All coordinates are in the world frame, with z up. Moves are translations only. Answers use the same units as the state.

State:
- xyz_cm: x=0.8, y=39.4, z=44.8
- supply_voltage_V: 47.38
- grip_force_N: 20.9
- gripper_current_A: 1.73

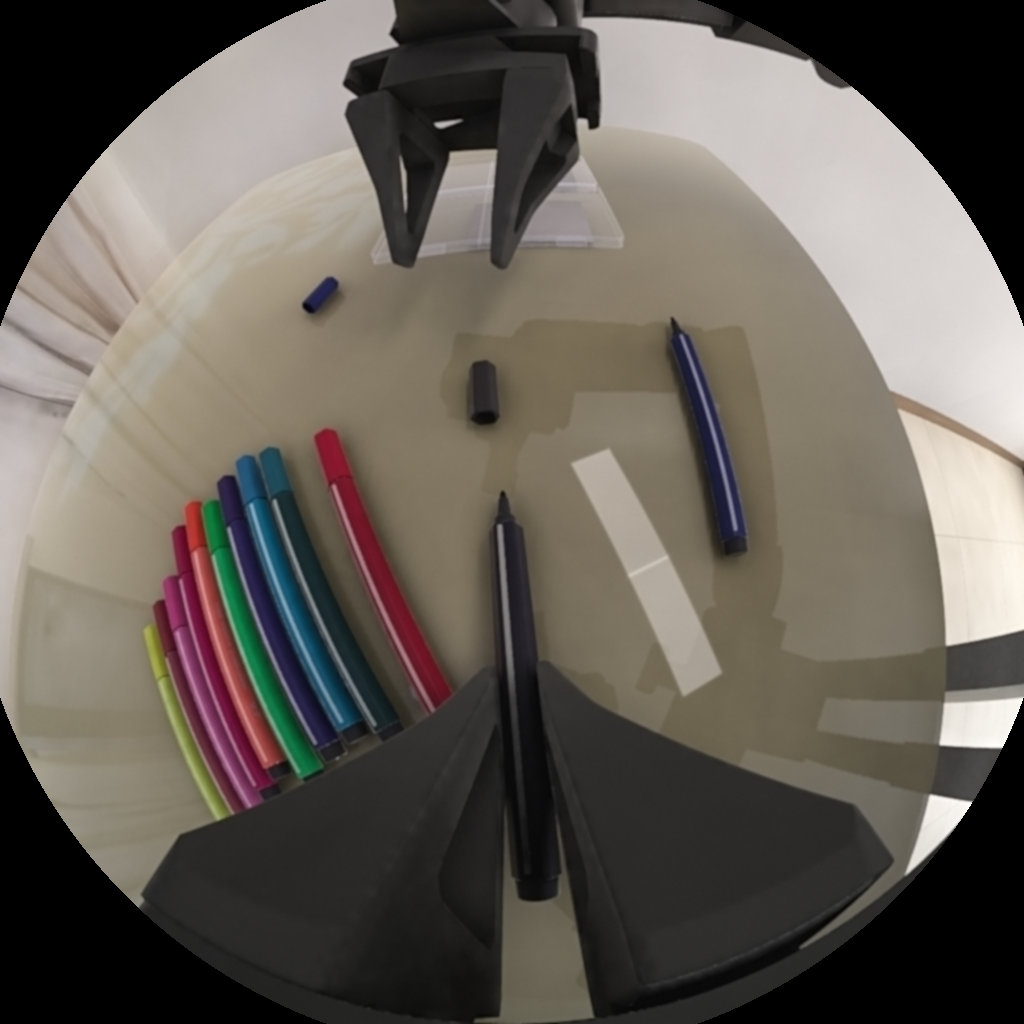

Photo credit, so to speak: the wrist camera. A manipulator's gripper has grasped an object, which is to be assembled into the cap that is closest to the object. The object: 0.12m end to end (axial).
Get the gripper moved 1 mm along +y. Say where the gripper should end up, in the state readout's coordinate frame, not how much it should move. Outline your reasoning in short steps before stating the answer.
Now at x=0.8, y=39.4, z=44.8
Move by x=0.0, y=0.1, z=0.0
x: 0.8 + 0.0 = 0.8
y: 39.4 + 0.1 = 39.5
z: 44.8 + 0.0 = 44.8
So: x=0.8, y=39.5, z=44.8

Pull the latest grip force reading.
20.9 N
